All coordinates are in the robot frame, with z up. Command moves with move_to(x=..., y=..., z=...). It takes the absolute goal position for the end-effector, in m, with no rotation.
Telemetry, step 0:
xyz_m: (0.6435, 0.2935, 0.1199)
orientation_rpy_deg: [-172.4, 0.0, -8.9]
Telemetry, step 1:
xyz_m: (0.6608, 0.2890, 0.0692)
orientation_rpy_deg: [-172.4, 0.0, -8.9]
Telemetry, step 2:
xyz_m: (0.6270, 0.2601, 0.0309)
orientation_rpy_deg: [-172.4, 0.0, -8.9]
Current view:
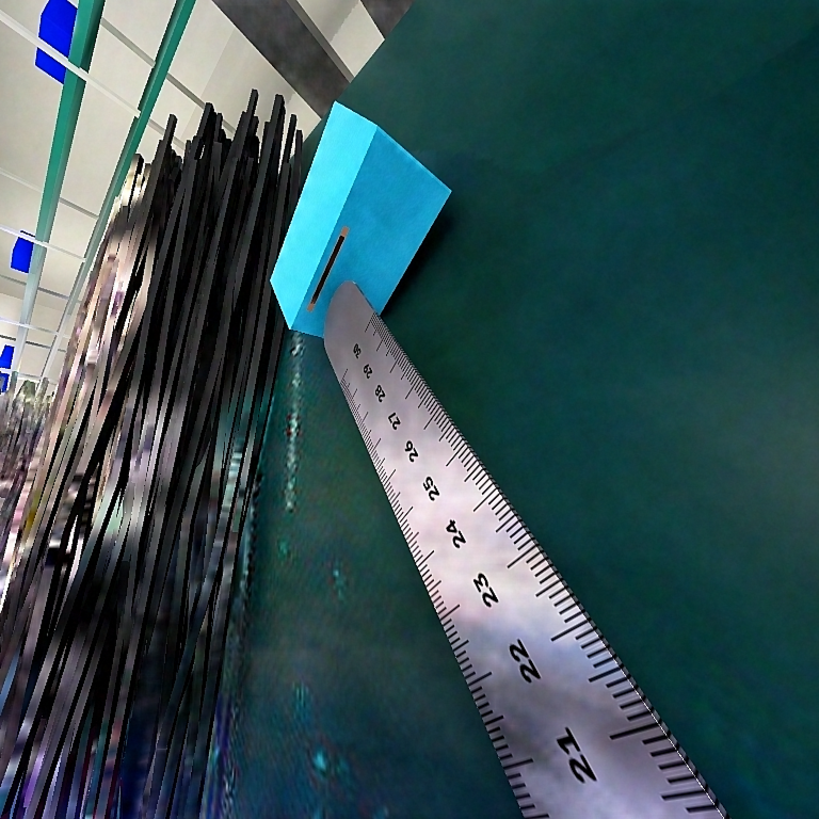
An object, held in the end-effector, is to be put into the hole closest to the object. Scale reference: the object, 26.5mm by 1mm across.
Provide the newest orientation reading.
[-172.4, 0.0, -8.9]

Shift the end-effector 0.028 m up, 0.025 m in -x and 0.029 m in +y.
move_to(x=0.6020, y=0.2891, z=0.0589)

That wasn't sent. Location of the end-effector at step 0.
(0.6435, 0.2935, 0.1199)
